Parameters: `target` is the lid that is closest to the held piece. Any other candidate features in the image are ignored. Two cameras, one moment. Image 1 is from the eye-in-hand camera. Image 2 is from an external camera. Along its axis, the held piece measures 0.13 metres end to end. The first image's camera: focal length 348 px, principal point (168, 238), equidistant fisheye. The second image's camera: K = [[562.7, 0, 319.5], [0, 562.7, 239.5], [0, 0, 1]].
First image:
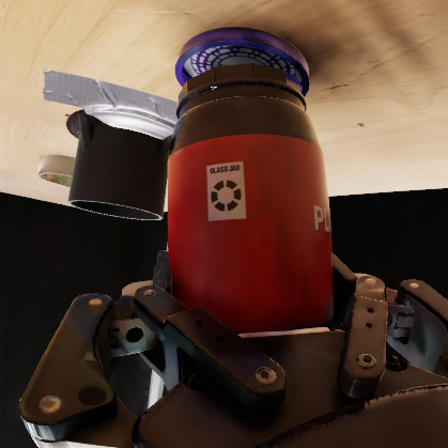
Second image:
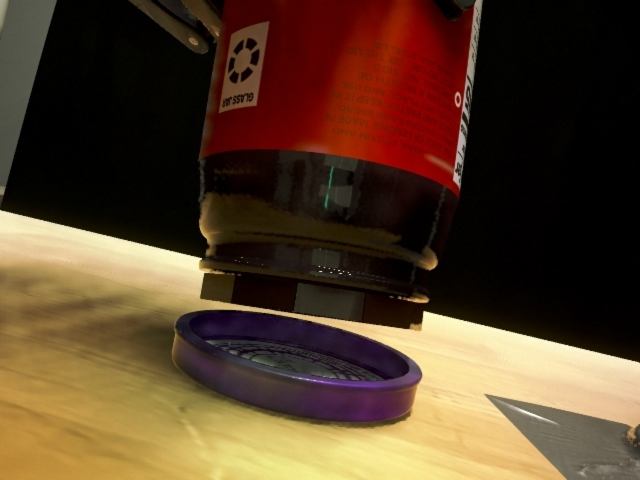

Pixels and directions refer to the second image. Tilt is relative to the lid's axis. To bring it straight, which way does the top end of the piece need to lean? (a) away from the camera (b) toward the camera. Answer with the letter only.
b
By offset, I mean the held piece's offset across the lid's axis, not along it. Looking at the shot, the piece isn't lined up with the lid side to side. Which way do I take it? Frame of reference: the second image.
Left
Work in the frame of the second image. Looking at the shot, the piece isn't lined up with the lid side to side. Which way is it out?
Right
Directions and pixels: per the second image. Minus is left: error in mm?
0.8 mm
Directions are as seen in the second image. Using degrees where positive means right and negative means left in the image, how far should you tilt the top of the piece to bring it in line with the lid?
4°
